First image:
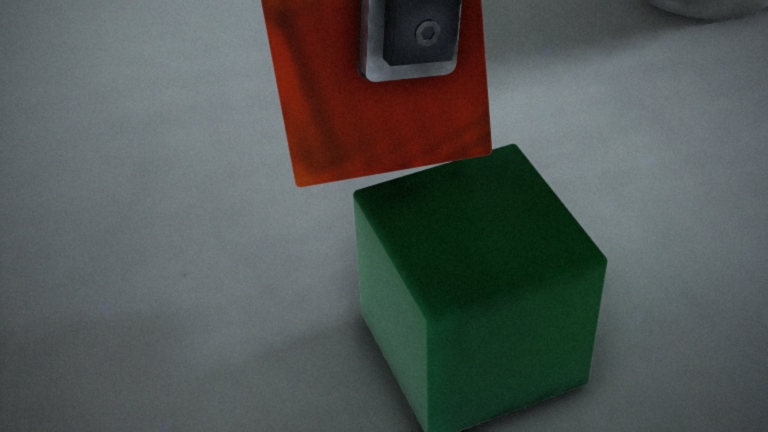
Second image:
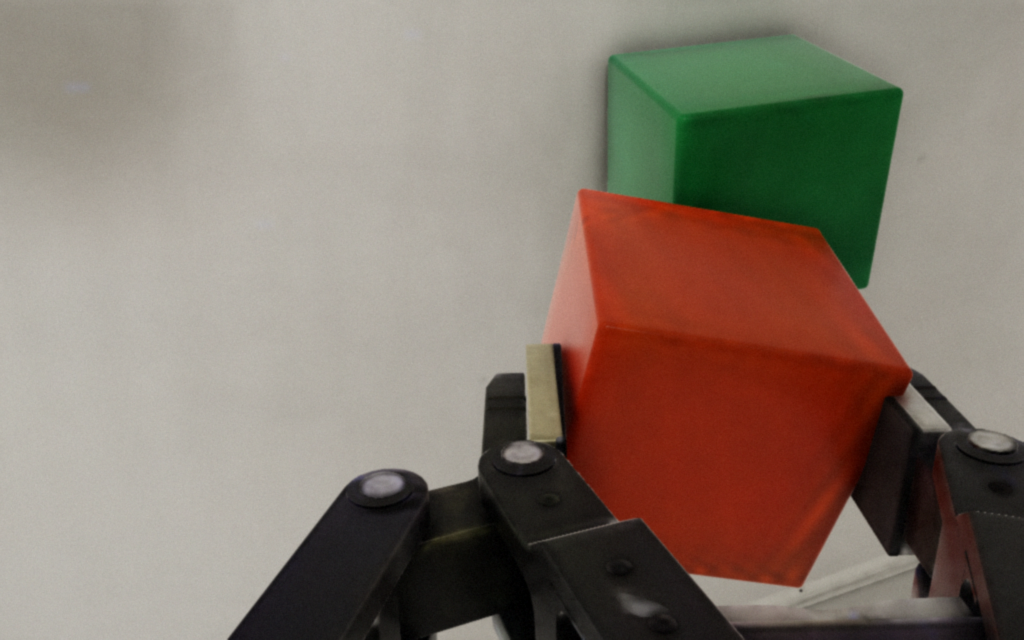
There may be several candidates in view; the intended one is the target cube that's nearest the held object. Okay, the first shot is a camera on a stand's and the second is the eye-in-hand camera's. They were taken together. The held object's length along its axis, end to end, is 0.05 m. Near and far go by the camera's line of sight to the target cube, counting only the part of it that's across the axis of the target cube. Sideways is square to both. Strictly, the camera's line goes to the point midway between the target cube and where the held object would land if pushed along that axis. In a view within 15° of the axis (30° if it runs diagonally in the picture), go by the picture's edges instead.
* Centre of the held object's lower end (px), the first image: (381, 127)
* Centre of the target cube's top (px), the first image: (475, 222)
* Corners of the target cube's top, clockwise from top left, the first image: (350, 188), (515, 139), (611, 259), (428, 321)
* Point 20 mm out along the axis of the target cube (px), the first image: (477, 163)
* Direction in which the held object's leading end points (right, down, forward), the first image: [0.12, 0.84, 0.54]
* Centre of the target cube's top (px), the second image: (782, 211)
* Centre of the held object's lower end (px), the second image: (666, 311)
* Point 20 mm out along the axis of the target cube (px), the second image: (828, 251)
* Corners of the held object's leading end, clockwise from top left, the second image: (578, 185), (820, 226), (742, 417), (529, 386)
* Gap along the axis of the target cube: 13 mm
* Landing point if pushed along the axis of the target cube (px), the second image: (646, 282)
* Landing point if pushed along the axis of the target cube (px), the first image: (383, 164)
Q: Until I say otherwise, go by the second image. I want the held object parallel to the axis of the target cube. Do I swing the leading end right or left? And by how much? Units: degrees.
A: Left, 9 deg
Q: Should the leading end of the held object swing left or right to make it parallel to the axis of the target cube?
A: Left
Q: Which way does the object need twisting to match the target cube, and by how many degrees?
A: Counterclockwise, 13°
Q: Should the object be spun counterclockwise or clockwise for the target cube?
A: Counterclockwise
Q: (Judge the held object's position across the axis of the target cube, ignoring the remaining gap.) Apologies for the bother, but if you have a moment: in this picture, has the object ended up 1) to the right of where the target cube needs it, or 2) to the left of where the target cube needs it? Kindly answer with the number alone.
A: 2
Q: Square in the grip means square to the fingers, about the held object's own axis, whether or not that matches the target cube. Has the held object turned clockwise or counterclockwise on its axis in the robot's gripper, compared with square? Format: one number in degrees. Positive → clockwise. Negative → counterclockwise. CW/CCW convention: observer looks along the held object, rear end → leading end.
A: 12
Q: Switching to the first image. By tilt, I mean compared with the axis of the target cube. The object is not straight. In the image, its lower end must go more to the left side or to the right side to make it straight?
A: left
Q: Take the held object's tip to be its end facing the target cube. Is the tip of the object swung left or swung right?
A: It's swung right.
